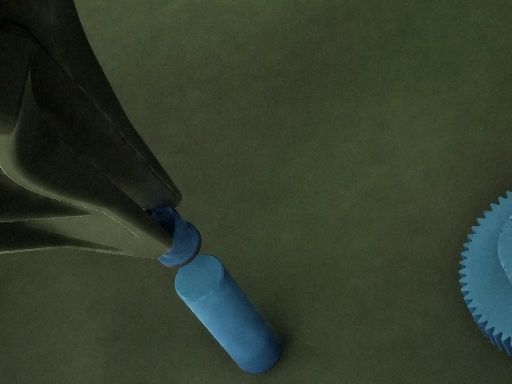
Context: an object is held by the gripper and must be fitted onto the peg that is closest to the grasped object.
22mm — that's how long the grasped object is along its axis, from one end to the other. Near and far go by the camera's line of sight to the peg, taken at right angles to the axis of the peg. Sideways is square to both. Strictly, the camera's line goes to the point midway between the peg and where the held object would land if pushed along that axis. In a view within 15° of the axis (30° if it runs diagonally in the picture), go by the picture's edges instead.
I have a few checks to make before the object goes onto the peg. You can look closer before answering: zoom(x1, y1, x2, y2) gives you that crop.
zoom(120, 190, 270, 340)
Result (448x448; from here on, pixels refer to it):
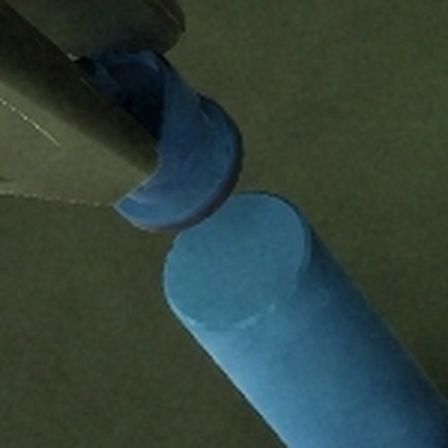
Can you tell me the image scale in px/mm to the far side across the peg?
7.8
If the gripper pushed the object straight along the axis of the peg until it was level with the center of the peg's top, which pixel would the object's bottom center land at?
(215, 213)
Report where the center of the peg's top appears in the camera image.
(234, 258)
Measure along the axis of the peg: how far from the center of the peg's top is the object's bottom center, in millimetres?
8.9 mm
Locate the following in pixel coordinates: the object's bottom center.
(178, 167)
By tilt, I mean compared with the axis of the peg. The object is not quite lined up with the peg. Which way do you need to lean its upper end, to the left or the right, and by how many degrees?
To the right, 4°
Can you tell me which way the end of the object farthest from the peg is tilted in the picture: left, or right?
Left
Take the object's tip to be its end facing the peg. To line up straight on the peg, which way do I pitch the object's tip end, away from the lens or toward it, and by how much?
Toward the lens, 6°
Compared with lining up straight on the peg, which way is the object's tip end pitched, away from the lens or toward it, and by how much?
Away from the lens, 6°
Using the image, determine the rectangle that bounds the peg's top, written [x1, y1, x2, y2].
[161, 188, 308, 329]
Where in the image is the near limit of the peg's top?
(274, 308)
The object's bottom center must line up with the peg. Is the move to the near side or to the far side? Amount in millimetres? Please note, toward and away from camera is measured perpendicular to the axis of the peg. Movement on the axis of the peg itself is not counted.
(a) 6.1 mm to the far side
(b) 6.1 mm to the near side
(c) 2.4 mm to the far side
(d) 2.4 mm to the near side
b
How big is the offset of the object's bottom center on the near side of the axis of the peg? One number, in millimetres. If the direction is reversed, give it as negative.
-6.1
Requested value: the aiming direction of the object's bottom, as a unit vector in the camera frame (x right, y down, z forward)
[0.37, 0.43, 0.82]
